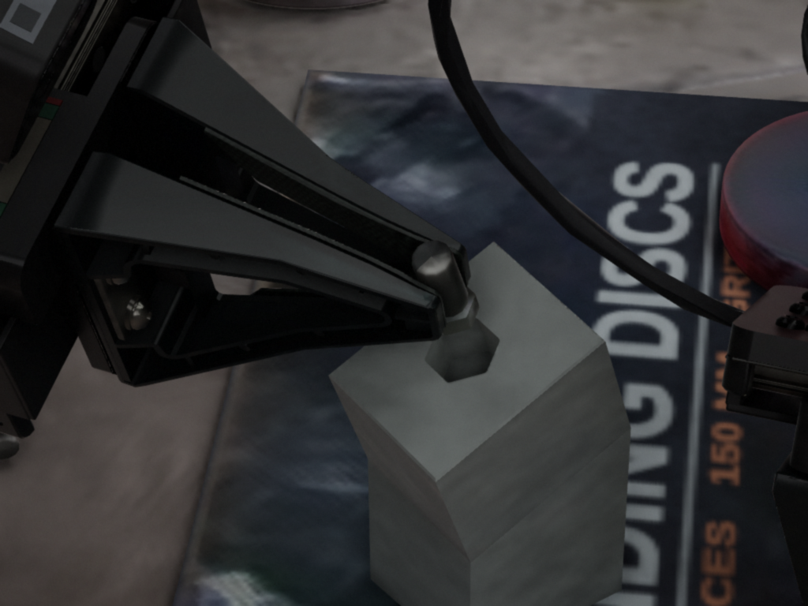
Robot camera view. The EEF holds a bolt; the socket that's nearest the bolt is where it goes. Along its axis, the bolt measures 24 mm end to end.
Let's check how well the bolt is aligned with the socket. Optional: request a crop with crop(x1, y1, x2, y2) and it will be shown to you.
crop(370, 210, 580, 420)
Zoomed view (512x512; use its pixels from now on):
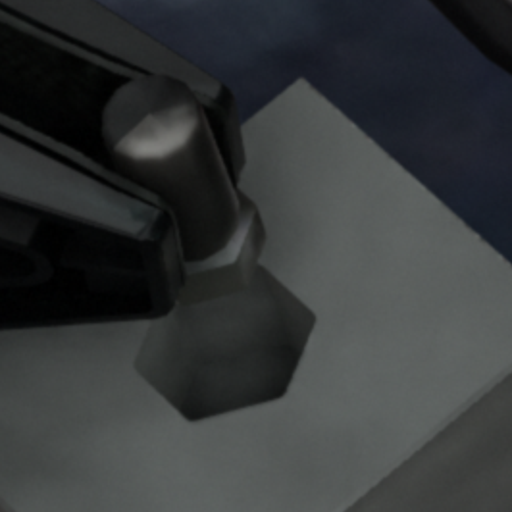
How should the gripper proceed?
It's lined up and straight, so push it straight in.
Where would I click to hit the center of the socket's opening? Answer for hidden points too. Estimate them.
(224, 341)
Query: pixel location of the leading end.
(207, 258)
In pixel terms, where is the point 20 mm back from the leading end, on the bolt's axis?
(156, 139)
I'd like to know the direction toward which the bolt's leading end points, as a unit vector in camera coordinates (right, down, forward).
[0.24, 0.52, 0.82]
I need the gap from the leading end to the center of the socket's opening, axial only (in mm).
15 mm
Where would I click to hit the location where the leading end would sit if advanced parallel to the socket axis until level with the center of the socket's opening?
(240, 344)
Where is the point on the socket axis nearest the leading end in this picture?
(191, 255)
